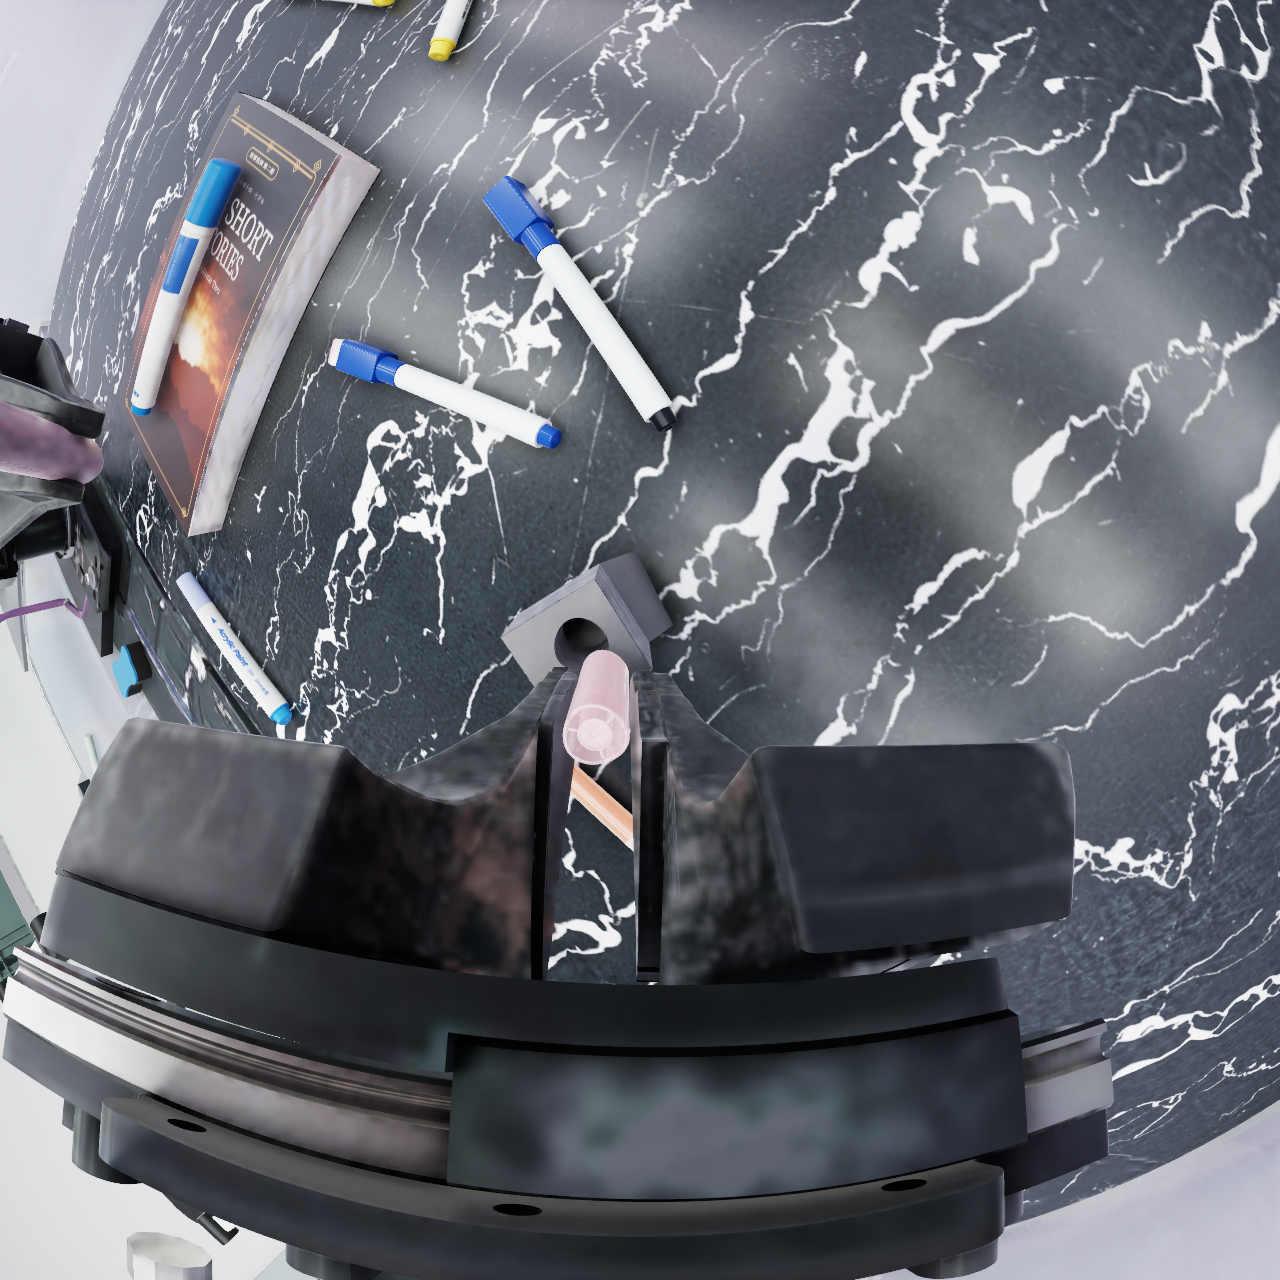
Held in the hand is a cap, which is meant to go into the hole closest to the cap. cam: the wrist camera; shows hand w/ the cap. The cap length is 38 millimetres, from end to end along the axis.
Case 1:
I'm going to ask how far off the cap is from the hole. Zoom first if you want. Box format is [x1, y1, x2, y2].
[530, 570, 720, 760]
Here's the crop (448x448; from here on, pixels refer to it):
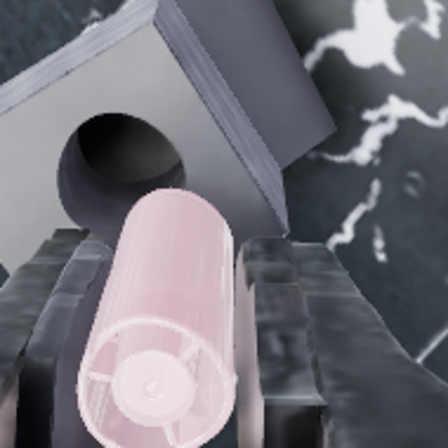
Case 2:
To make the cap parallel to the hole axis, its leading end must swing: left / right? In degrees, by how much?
1 deg left
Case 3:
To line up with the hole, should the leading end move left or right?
left
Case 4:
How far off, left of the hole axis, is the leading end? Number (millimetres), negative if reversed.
-7.0
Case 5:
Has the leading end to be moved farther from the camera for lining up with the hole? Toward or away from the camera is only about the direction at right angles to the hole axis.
no
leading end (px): (175, 242)
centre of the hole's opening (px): (119, 177)
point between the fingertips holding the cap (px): (176, 213)
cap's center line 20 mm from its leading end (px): (165, 309)
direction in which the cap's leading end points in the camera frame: [-0.01, -0.26, 0.97]
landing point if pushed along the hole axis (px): (176, 235)
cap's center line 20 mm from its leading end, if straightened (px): (167, 310)
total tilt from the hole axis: 1 deg
